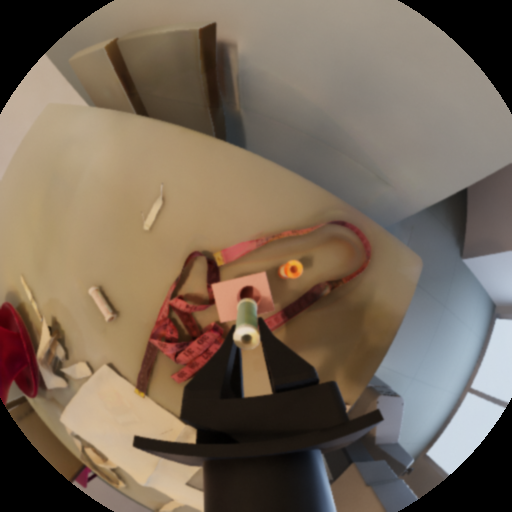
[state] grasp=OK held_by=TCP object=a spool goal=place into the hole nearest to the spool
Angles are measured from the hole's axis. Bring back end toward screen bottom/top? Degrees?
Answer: Toward screen top, 15°
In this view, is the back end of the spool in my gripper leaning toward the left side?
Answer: No
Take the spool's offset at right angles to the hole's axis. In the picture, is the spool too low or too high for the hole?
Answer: It's too low in the picture.
